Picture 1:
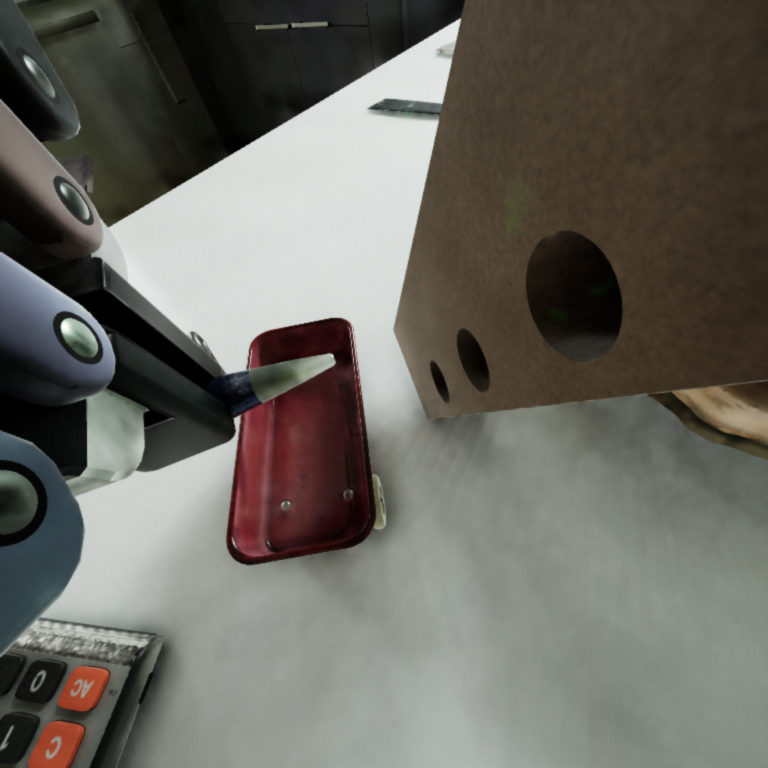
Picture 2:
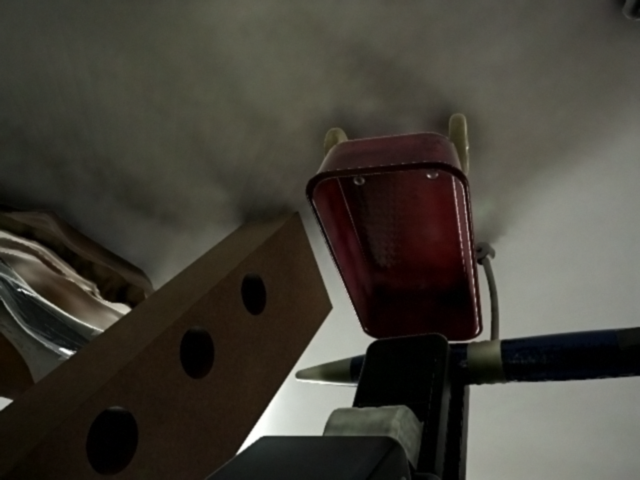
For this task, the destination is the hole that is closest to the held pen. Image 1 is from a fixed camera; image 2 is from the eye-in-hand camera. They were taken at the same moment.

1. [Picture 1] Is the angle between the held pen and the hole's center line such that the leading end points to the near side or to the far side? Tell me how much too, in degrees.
0°

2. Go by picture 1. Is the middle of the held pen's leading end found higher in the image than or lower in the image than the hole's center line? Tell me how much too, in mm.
12 mm higher

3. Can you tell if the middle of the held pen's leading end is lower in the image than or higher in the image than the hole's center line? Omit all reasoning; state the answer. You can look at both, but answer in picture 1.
higher

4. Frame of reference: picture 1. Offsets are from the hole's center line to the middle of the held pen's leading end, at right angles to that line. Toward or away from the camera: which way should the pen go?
Toward the camera

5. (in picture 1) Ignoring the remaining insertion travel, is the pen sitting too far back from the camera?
Yes.

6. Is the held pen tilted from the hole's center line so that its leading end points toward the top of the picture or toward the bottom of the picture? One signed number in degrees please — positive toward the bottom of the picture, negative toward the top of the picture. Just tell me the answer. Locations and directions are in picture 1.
0
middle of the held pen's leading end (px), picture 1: (334, 358)
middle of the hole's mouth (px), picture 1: (472, 360)
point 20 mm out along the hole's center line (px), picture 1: (393, 390)
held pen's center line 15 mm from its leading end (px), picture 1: (273, 380)
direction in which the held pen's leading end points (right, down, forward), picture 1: [0.94, -0.34, 0.07]
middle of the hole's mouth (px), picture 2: (197, 352)
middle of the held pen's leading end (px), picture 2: (297, 375)
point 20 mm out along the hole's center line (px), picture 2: (251, 347)
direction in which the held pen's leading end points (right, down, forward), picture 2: [-0.88, 0.17, 0.44]
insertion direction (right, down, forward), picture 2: [-0.88, 0.17, 0.44]
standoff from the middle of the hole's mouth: 30 mm
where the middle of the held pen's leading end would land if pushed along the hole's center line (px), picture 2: (214, 381)
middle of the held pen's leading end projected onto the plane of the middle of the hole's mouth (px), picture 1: (451, 316)
